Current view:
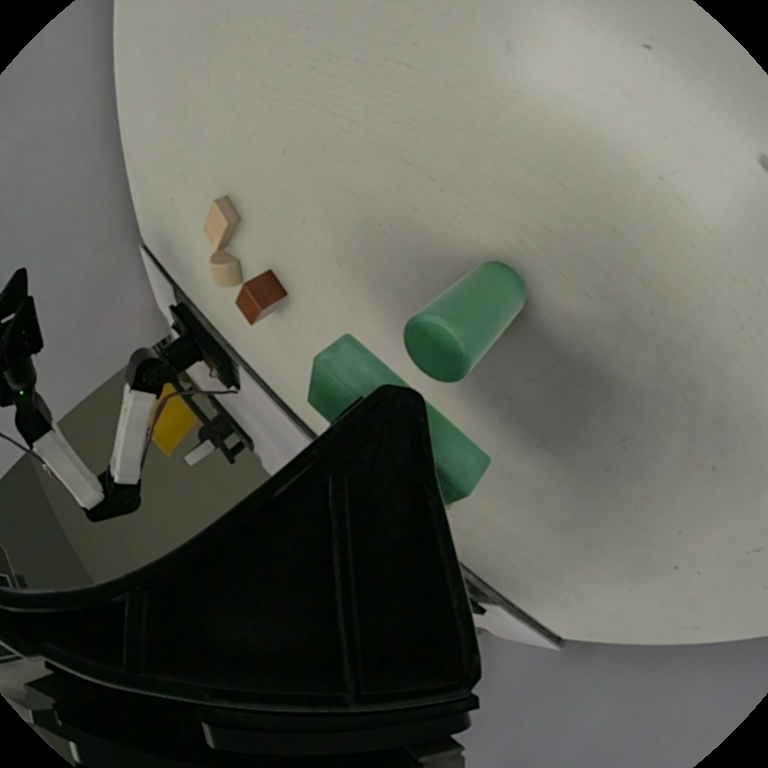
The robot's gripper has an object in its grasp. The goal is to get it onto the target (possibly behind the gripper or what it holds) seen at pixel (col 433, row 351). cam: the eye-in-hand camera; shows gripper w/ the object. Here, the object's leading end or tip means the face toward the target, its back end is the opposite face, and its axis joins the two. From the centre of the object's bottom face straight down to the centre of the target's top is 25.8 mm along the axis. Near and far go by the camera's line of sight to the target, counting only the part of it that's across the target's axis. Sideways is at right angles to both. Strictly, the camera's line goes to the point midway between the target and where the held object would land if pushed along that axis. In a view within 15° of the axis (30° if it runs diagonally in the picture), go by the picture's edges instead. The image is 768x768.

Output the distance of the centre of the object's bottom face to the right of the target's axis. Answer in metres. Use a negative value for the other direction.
0.0082

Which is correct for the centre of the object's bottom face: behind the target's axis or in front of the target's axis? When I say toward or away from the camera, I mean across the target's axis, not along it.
behind

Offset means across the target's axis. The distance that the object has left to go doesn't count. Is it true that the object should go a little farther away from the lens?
No
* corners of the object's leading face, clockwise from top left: [348, 329], [495, 458], [452, 481], [335, 376]
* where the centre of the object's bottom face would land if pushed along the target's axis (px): [445, 370]

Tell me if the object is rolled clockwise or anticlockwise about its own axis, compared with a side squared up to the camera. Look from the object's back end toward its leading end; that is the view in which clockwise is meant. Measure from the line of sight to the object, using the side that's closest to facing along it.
anticlockwise
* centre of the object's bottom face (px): [405, 412]
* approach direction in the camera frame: [0.62, -0.58, 0.53]
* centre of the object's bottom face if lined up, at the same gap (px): [391, 392]
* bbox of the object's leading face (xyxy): [335, 329, 495, 481]

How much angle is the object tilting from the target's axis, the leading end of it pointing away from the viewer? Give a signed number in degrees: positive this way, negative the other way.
0
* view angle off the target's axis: 49°
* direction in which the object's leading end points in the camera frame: [0.62, -0.58, 0.53]
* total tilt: 0°
